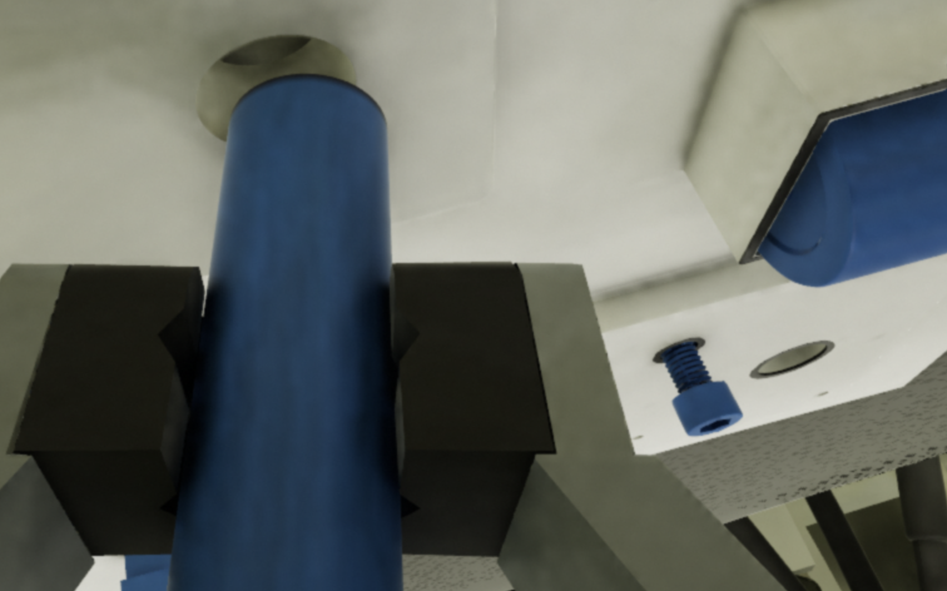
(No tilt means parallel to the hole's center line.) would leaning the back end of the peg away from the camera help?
yes
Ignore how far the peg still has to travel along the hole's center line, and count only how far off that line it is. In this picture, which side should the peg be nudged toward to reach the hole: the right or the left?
It should be nudged toward the left.
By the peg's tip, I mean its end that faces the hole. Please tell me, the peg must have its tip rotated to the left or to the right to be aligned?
To the left.
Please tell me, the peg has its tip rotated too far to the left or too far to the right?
Too far to the right.
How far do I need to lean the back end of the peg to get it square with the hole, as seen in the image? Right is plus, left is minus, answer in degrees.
12.9°
